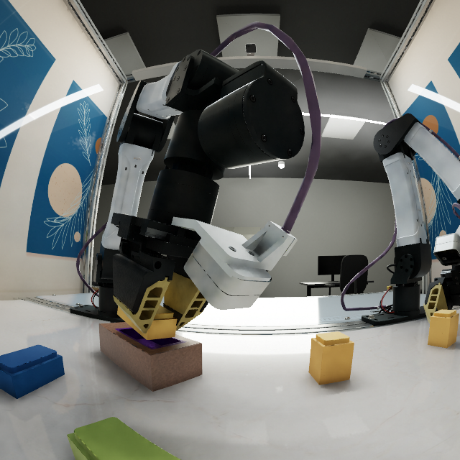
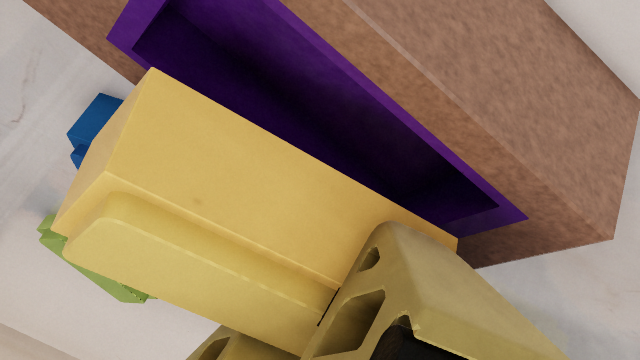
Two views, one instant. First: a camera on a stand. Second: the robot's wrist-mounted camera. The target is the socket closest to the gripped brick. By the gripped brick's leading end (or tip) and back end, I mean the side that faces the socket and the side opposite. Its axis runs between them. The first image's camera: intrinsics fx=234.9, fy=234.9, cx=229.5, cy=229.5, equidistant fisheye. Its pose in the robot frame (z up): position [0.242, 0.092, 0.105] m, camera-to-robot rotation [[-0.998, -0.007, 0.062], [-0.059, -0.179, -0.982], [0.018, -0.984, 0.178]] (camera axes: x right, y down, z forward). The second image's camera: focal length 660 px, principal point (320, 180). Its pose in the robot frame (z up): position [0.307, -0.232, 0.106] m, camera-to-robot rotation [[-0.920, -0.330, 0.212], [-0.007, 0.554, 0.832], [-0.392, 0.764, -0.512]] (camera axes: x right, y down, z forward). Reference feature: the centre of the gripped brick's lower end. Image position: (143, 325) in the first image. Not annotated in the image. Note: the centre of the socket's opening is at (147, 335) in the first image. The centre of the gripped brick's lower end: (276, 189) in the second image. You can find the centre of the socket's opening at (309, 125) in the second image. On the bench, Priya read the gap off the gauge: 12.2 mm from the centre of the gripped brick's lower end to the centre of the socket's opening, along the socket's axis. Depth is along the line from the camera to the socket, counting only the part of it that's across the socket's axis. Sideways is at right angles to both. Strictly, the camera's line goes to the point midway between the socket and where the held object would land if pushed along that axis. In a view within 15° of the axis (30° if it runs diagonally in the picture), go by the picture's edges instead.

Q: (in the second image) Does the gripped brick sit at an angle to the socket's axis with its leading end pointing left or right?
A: left
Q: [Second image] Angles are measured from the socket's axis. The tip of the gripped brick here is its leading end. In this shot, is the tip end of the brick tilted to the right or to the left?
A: It's tilted to the left.
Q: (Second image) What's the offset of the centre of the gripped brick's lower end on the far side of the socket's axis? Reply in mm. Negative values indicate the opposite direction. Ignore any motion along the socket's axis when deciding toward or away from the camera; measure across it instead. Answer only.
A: 6.2
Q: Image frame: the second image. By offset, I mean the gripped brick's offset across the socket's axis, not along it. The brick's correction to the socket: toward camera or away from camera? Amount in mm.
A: Toward camera, 6.2 mm.
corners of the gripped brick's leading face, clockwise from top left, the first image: (116, 314), (141, 314), (175, 337), (146, 340)
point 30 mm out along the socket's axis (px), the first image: (147, 307)
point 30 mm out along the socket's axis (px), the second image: (237, 255)
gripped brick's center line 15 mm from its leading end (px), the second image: (254, 261)
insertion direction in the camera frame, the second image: [0.39, -0.76, 0.51]
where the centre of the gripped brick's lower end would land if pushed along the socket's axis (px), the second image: (302, 141)
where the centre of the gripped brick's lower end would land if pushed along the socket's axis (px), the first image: (144, 336)
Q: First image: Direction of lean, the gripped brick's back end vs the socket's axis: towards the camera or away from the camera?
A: towards
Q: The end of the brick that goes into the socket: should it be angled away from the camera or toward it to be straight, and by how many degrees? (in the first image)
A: Toward the camera, 7°
